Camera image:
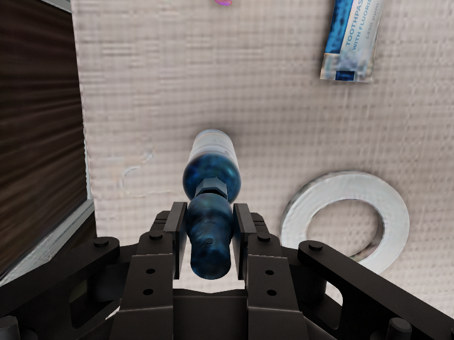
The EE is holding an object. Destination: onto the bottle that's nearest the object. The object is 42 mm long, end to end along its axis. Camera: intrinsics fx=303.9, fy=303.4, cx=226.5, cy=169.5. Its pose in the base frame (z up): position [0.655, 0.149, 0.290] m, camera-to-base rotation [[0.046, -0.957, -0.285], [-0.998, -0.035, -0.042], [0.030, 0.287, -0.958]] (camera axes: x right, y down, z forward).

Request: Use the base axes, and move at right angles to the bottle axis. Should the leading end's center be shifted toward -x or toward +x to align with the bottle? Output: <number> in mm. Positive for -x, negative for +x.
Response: -5

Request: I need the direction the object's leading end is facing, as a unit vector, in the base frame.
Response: [0.13, 0.01, -0.99]

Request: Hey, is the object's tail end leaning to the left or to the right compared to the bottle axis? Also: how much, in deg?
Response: 1 degree right

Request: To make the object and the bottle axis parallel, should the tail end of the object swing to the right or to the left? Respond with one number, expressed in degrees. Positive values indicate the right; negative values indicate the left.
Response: -1

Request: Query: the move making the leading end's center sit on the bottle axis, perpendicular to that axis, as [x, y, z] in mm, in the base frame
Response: [4.6, -0.5, 0.0]

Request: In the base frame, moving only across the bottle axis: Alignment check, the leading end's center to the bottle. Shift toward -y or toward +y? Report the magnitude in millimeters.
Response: 1 mm -y

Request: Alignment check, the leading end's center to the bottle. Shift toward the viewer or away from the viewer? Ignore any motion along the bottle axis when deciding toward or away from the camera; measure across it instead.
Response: Toward

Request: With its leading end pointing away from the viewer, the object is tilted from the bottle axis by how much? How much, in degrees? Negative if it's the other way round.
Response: -8

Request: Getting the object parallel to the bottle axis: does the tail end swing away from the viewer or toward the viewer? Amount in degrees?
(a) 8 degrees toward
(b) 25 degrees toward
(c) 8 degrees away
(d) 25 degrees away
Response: a
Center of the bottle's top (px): (211, 202)
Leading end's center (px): (210, 211)
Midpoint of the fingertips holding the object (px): (210, 225)
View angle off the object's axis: 32 degrees
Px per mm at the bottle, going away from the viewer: 1.7
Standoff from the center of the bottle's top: 2 mm
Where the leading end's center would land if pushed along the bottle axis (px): (210, 210)
